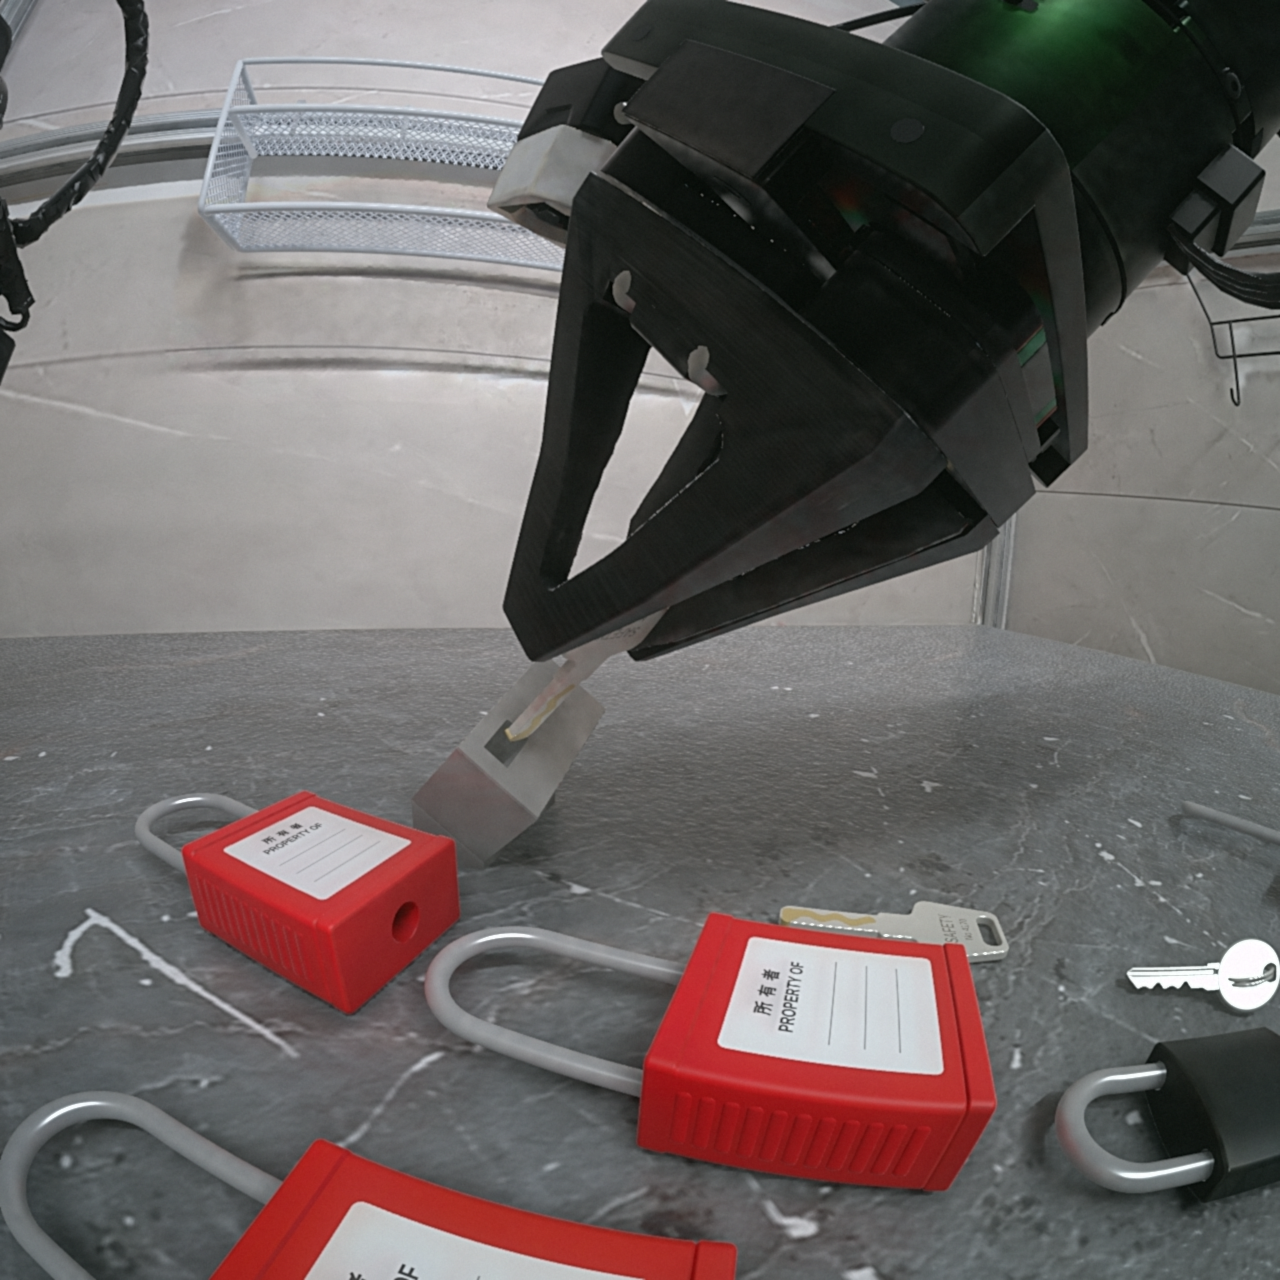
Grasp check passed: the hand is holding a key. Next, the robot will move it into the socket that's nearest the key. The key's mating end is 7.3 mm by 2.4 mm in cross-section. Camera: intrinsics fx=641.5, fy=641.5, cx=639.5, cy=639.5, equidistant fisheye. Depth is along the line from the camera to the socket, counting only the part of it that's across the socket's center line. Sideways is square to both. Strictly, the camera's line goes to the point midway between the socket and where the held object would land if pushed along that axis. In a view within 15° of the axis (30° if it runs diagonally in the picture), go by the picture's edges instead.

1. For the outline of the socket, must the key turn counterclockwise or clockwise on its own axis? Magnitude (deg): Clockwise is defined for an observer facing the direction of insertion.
counterclockwise, 27 deg
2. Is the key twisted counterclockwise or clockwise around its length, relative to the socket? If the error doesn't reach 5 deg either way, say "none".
clockwise
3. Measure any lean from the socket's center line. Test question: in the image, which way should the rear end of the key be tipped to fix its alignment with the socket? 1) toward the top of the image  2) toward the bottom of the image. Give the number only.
2
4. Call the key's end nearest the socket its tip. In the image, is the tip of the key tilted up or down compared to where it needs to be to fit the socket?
down
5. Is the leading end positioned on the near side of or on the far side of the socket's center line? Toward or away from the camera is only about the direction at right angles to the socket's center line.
far side
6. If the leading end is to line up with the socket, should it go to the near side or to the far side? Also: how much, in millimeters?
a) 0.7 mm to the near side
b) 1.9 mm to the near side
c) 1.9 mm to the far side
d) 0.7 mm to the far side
b
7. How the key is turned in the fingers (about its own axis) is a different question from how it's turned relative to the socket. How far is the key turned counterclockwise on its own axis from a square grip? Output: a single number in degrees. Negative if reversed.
+5
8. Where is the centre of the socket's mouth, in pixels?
(507, 742)
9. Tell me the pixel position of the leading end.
(514, 736)
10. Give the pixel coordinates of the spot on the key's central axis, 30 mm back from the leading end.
(589, 656)
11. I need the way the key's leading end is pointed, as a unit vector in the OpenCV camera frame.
[-0.61, 0.62, 0.49]
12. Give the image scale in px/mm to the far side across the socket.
3.1
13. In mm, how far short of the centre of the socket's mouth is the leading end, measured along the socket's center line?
1.3 mm
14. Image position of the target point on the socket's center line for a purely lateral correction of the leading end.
(510, 739)
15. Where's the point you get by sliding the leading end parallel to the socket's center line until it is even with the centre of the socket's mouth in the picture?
(512, 739)
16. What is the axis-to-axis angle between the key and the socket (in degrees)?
2 deg
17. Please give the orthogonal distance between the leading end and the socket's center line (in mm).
1.9 mm
